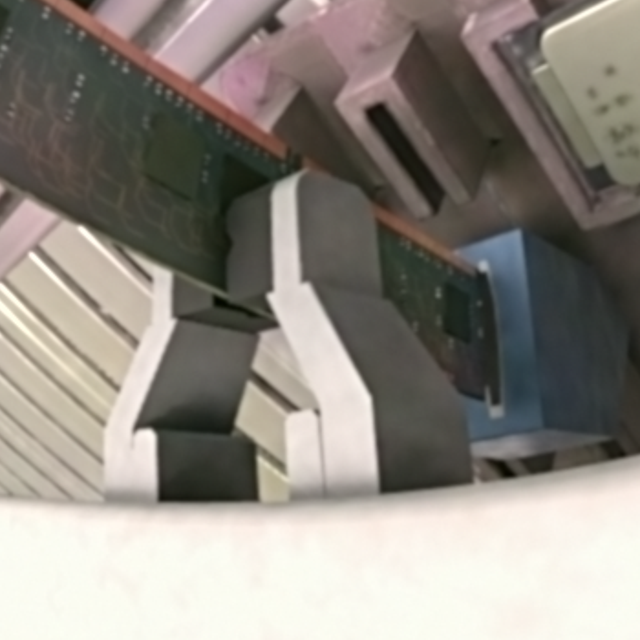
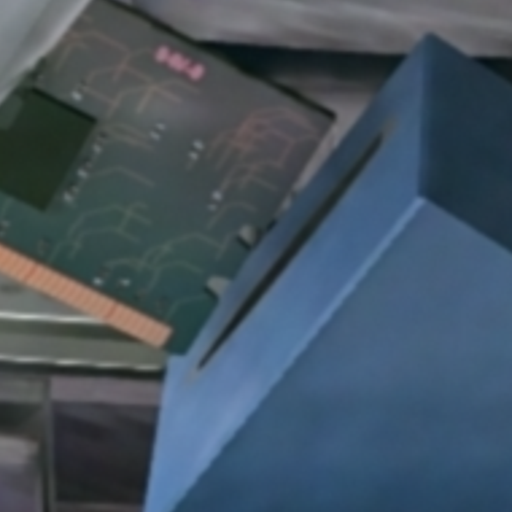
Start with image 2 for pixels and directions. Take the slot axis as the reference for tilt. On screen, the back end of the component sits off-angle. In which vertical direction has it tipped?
Down
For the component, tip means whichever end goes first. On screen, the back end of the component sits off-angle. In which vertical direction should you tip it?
Up
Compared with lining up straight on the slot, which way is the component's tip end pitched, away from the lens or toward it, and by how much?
Toward the lens, 2°
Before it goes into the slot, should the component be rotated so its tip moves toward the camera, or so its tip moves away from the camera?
It should be rotated so its tip moves away from the camera.
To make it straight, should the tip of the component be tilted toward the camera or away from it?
The tip should be tilted 2° away from the camera.
